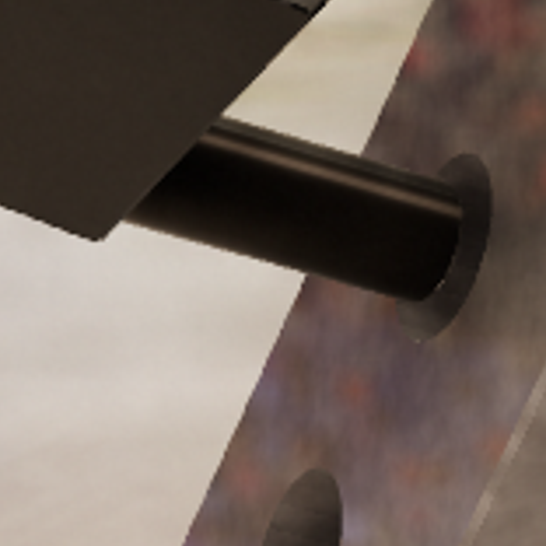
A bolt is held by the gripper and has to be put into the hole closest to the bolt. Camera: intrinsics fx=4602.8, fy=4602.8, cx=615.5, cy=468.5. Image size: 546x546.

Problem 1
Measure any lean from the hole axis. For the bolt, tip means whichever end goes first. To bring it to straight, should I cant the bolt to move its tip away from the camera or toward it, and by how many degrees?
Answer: Tip toward the camera, 4°
